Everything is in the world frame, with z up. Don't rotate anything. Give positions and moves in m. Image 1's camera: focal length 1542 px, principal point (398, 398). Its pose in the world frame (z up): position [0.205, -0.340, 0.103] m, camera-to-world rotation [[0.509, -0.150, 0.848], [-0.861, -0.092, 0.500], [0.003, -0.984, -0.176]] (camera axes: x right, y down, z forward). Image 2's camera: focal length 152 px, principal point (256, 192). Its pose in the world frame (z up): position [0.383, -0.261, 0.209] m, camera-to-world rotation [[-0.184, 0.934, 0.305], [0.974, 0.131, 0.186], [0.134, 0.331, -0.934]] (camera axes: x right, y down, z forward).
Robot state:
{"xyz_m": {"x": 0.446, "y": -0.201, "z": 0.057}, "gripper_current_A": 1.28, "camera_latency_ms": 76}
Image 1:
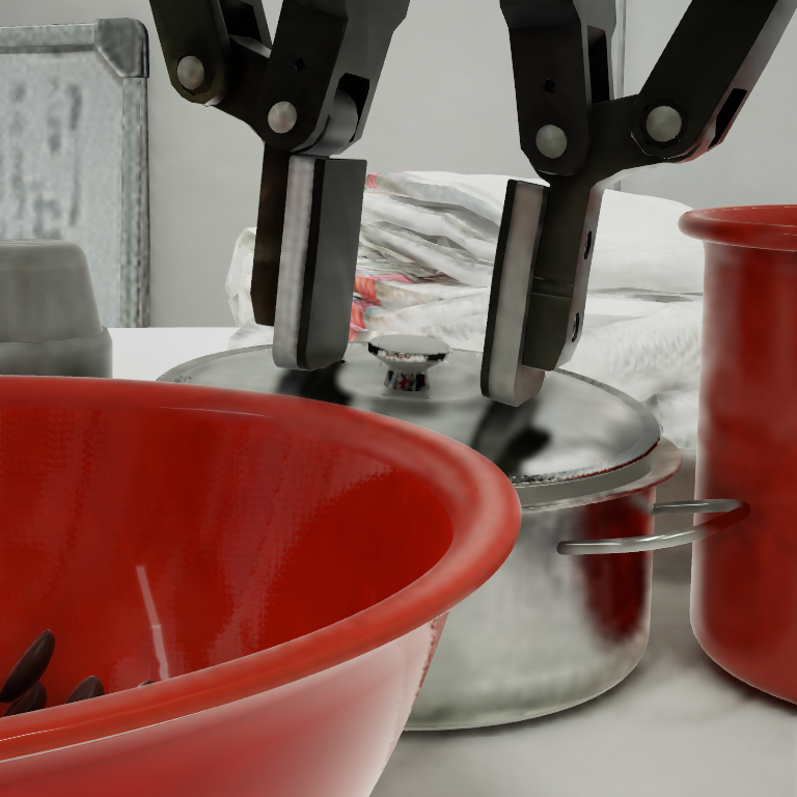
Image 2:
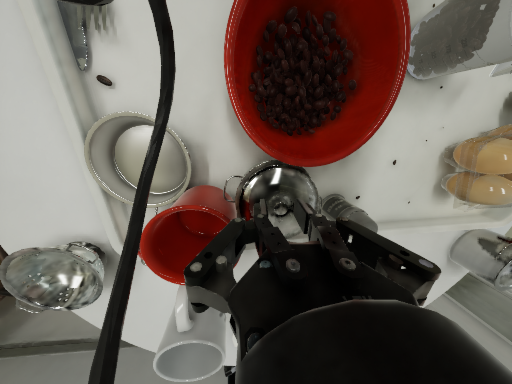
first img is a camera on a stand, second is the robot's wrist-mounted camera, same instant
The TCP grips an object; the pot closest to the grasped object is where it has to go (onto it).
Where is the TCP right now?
{"x": 0.446, "y": -0.201, "z": 0.057}
